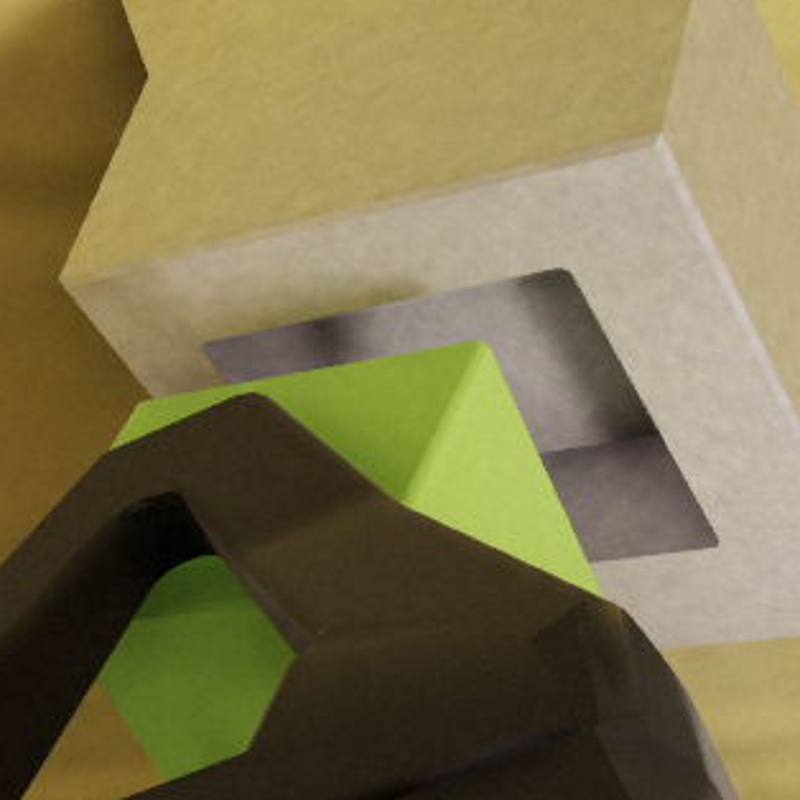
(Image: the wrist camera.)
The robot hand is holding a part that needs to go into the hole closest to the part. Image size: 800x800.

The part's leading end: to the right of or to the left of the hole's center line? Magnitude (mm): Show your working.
Leading end at [384, 526], hole at [463, 446]
Gap along the axis ≈ 10.7 mm
Pushed straight in, it lands at [413, 427]
Its miss has a component of 53.3 px to the left
Scale that way ≈ 11.92 px/mm
Offset = 53.3 / 11.92 = 4.5 mm
Final answer: 4.5 mm left

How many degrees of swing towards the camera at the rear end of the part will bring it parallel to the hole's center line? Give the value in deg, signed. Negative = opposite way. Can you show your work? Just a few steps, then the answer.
If it were straight, the part would be seen about 54° from end-on
It's seen about 46° from end-on
Its rear end leans 54 - 46 = 8° nearer to the camera, so its leading end points further from the camera
Final answer: -8

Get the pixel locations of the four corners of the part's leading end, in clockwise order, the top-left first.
[135, 400], [486, 336], [630, 651], [301, 679]

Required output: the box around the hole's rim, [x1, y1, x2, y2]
[196, 265, 723, 588]

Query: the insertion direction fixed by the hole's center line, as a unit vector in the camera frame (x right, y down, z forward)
[0.25, -0.82, 0.52]

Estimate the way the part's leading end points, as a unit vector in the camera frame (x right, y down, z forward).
[0.34, -0.70, 0.63]
